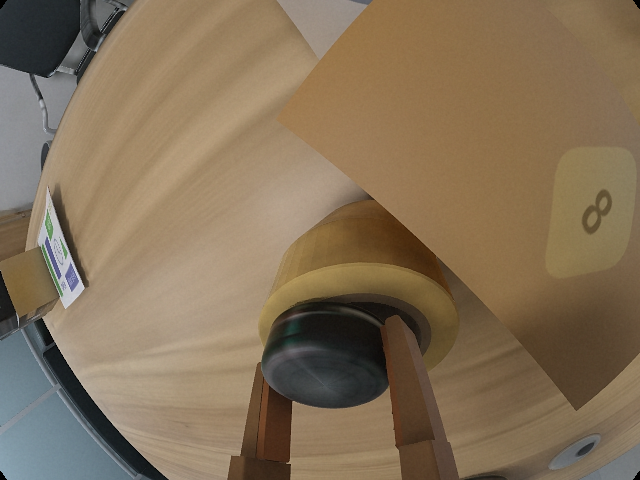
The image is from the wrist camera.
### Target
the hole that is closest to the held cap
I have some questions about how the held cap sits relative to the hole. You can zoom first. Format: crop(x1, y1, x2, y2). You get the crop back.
crop(180, 120, 540, 480)
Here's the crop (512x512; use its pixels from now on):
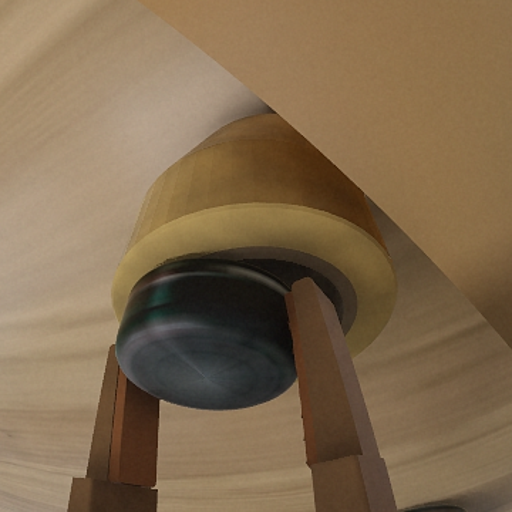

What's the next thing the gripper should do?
Shift the held cap 10.0 mm to the right and 3.3 mm further from the camera. Then slide it straight in.
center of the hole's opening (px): [254, 322]
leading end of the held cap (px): [213, 318]
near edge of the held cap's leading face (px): [211, 255]
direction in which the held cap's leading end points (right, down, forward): [0.11, -0.50, 0.86]
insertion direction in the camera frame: [0.09, -0.51, 0.86]
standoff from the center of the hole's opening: 1.7 mm
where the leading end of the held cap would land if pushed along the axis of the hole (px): [213, 313]
